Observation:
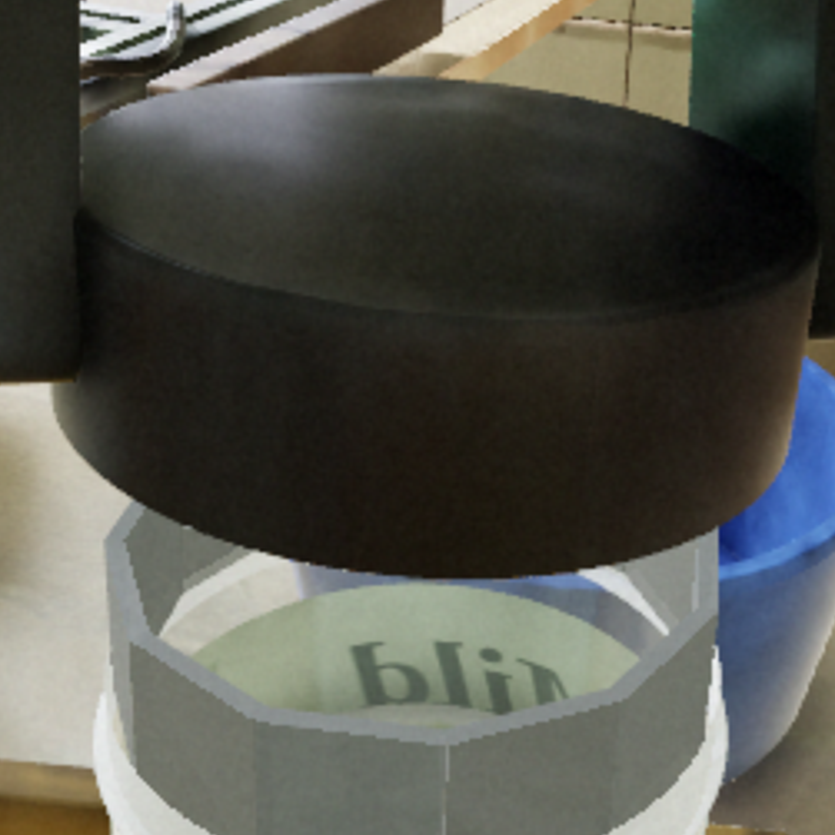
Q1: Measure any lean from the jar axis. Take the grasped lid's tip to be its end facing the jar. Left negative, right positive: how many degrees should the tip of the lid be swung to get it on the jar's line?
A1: 3°

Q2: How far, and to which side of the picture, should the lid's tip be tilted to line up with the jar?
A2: 3° to the right

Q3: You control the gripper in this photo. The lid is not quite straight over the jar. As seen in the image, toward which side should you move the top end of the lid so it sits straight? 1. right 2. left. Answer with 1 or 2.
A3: 2

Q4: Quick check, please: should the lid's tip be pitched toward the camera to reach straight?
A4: No

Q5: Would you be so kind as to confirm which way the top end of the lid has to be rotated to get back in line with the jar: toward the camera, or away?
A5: Toward
